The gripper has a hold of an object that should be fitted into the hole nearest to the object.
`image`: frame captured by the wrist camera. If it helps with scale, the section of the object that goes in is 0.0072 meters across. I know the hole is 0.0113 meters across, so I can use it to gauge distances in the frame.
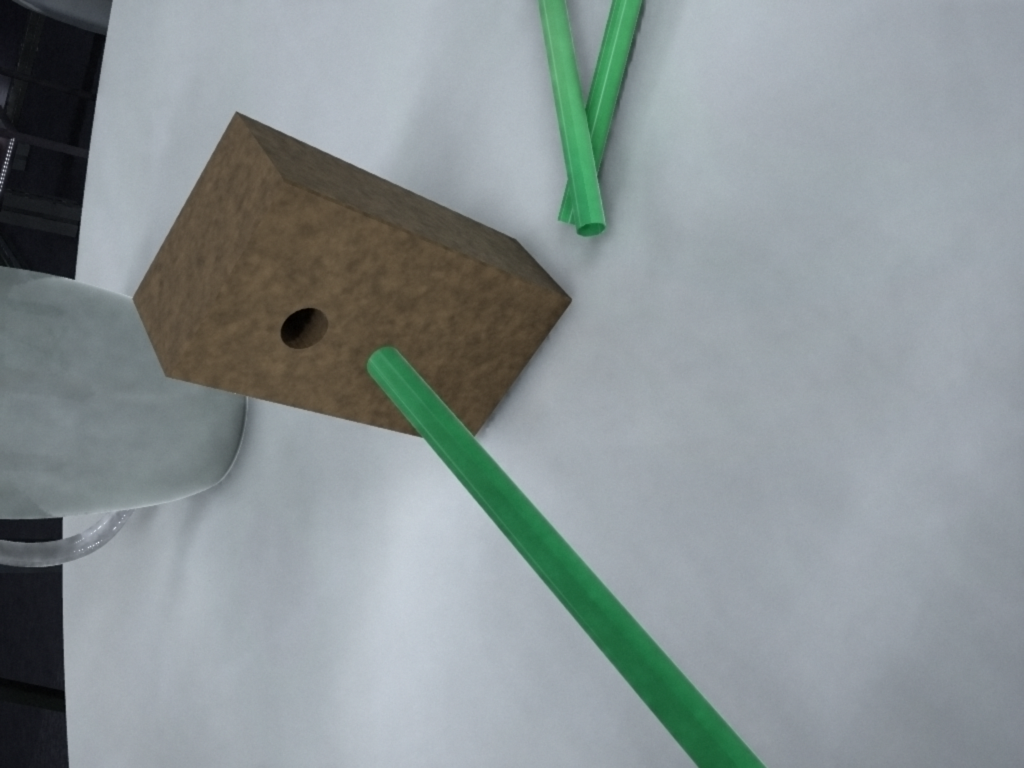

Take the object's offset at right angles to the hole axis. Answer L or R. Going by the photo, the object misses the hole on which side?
R
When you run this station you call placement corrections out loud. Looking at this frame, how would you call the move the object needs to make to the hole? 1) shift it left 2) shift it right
1
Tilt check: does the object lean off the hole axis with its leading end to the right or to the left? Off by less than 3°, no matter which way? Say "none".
left
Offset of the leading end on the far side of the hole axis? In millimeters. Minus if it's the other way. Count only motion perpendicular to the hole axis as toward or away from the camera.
-10.1
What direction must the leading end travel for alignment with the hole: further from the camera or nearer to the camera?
further
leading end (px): (383, 361)
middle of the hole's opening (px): (304, 328)
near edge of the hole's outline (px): (293, 312)
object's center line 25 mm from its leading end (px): (446, 435)
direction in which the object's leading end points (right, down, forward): [-0.55, -0.56, 0.62]
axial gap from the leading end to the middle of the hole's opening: 32.8 mm
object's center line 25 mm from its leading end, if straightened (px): (436, 440)
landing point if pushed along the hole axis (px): (324, 275)
